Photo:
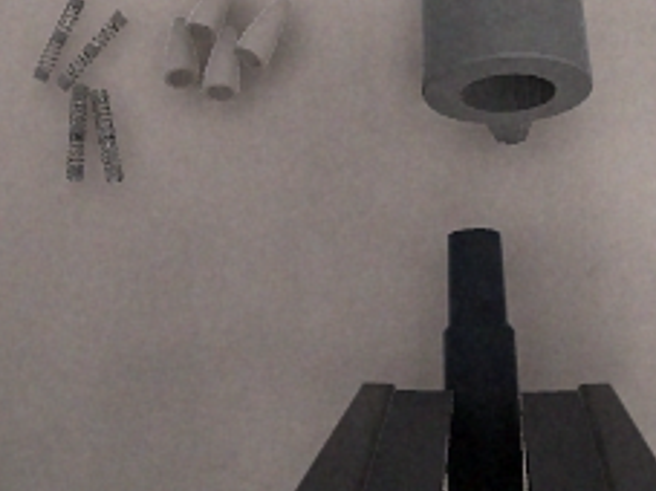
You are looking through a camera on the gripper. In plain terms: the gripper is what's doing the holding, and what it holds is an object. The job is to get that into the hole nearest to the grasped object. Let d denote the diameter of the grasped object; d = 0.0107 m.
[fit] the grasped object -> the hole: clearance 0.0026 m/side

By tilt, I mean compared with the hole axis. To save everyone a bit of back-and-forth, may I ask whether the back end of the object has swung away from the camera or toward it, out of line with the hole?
Toward
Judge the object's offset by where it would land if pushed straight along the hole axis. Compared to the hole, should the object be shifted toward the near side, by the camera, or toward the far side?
Toward the far side, 6.0 mm.
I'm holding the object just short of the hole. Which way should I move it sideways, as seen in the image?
Right.
